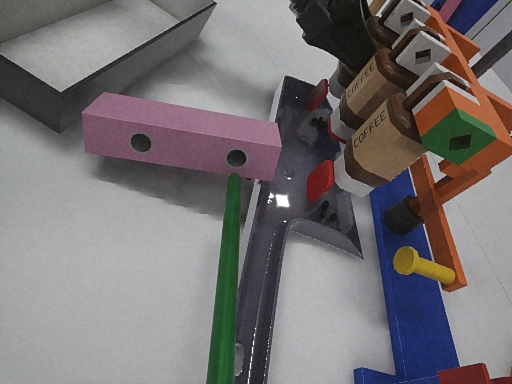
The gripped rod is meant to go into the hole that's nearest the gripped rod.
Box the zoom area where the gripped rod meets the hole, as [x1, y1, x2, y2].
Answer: [180, 120, 280, 220]
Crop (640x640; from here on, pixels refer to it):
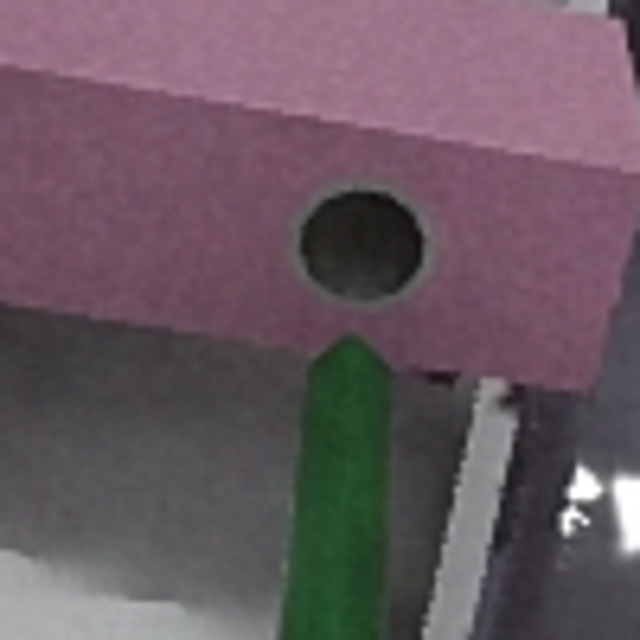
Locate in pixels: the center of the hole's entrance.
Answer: (362, 246)
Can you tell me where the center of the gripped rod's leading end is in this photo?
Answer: (352, 345)
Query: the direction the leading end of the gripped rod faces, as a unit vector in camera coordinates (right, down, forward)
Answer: [-0.02, -0.55, 0.84]
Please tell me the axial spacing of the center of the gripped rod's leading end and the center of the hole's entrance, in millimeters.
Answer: 16.0
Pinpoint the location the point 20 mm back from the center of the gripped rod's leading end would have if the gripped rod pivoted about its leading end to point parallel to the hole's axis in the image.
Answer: (347, 454)
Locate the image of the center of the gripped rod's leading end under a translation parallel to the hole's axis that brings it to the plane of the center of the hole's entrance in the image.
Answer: (355, 270)
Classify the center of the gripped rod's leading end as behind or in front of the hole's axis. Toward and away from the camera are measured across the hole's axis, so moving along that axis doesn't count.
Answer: behind
